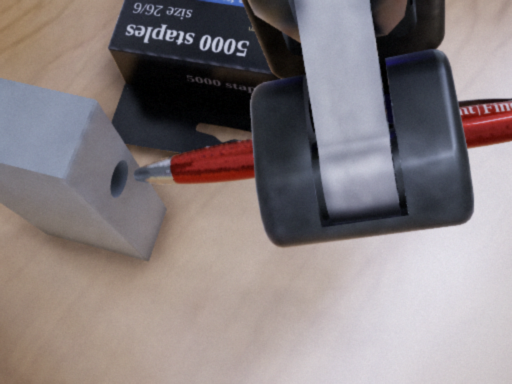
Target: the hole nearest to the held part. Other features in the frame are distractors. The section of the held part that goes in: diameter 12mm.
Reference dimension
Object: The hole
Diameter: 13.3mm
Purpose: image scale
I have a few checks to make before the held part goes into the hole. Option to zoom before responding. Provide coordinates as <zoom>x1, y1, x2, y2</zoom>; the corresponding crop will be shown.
<zoom>80, 100, 250, 270</zoom>
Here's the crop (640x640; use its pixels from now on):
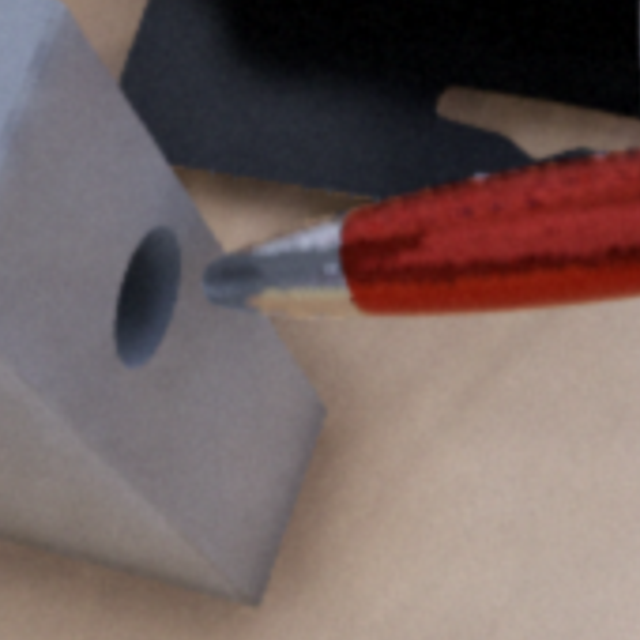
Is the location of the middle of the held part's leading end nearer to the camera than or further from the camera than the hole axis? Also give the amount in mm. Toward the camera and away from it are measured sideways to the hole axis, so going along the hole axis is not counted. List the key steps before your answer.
Leading end at [209, 285], hole at [148, 297]
Gap along the axis ≈ 3.0 mm
Pushed straight in, it lands at [178, 277]
Its miss has a component of 24.3 px further from the camera
Scale that way ≈ 4.19 px/mm
Offset = 24.3 / 4.19 = 5.8 mm
=> 5.8 mm further
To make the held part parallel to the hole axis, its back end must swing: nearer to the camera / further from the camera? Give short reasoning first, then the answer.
If it were straight, the held part would be seen about 70° from end-on
It's seen about 64° from end-on
Its back end leans 70 - 64 = 6° nearer to the camera, so its leading end points further from the camera
=> further
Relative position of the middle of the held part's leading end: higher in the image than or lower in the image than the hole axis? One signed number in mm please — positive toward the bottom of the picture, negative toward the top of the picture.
-2.4
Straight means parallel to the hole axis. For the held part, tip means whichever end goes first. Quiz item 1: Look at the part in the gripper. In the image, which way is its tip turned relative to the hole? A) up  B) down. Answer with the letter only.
B
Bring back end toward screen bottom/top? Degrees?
Toward screen bottom, 20°
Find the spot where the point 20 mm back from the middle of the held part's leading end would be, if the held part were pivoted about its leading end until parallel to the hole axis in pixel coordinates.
[416, 335]
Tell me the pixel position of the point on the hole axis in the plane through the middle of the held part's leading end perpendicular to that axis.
[180, 305]
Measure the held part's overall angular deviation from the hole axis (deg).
21
